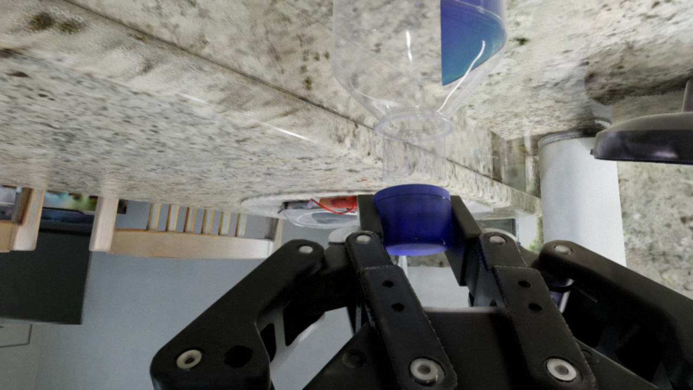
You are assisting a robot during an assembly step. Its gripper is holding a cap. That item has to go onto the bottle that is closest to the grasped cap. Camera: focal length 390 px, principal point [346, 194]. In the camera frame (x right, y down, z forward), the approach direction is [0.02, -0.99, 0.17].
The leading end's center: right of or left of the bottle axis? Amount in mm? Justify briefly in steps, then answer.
Leading end at [410, 196], bottle at [414, 179]
Gap along the axis ≈ 6.3 mm
Pushed straight on, it lands at [410, 181]
Its miss has a component of 3.6 px left
Scale that way ≈ 2.5 px/mm
Offset = 3.6 / 2.5 = 1.4 mm
So: 1.4 mm left
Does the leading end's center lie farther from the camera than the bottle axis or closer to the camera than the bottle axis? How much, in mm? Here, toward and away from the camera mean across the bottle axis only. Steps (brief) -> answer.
Leading end at [410, 196], bottle at [414, 179]
Gap along the axis ≈ 6.3 mm
Pushed straight on, it lands at [410, 181]
Its miss has a component of 2.3 px farther from the camera
Scale that way ≈ 0.51 px/mm
Offset = 2.3 / 0.51 = 4.5 mm
So: 4.5 mm farther
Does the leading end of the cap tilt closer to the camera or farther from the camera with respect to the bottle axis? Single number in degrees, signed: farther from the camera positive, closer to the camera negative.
9
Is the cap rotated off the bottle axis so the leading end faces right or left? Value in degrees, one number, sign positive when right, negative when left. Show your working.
Leading end at [410, 196]
20 mm back along its center line: [413, 245]
If it were straight, that would be at [410, 246]
The difference has a component of 2.4 px right
At about 2.56 px/mm, that's 2.4 / 2.56 = 0.9 mm
Its rear end leans asin(0.9 / 20) = 3° that way, so its leading end points left
So: -3
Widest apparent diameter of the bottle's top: 64 px
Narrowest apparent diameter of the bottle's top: 13 px
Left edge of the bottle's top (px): [382, 179]
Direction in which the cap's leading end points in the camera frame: [0.00, -0.95, 0.33]
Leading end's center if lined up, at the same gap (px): [414, 194]
